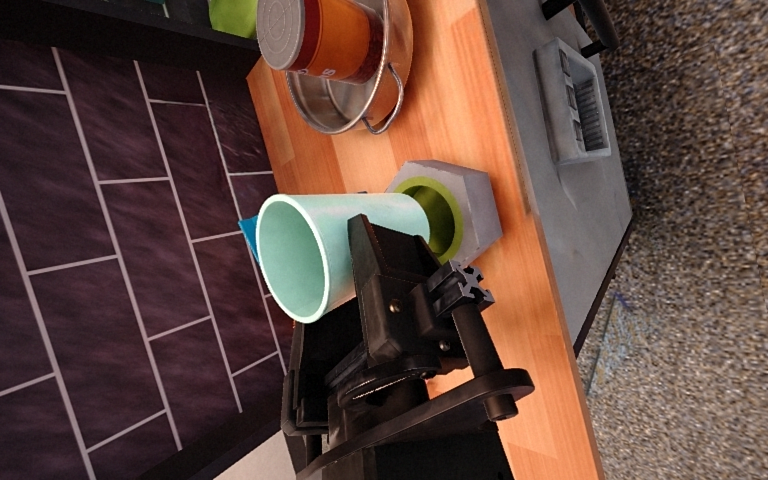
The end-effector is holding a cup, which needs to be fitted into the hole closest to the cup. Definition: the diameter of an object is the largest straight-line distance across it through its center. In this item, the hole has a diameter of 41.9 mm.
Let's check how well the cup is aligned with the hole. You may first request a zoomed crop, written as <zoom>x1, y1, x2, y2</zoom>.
<zoom>250, 80, 520, 350</zoom>
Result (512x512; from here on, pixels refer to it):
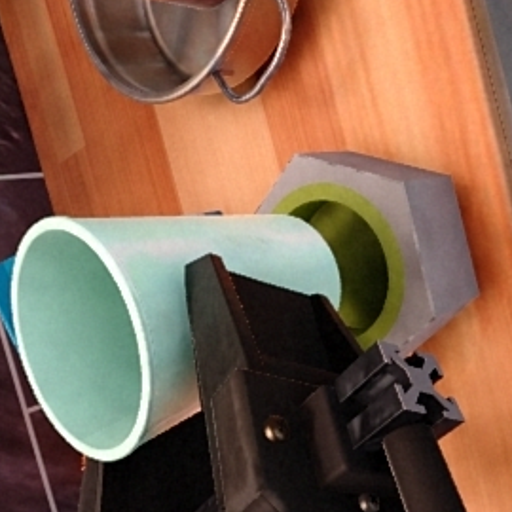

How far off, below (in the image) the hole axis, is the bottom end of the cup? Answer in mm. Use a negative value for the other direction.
-0.6

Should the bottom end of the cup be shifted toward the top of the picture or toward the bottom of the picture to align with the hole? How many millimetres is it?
Down, 0.6 mm

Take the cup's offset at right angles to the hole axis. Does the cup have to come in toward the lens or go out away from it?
in

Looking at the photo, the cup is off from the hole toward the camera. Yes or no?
No

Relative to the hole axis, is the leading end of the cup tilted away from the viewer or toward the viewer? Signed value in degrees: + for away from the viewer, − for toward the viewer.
+1.0
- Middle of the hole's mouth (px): (324, 272)
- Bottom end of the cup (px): (286, 281)
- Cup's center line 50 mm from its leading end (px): (139, 323)
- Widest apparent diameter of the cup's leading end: 134 px
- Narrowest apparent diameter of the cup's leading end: 102 px
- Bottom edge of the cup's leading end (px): (305, 345)
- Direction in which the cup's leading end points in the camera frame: [0.67, -0.20, 0.72]
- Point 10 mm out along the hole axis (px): (302, 279)
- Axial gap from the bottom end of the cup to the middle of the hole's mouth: 14.2 mm
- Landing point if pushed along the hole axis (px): (317, 272)
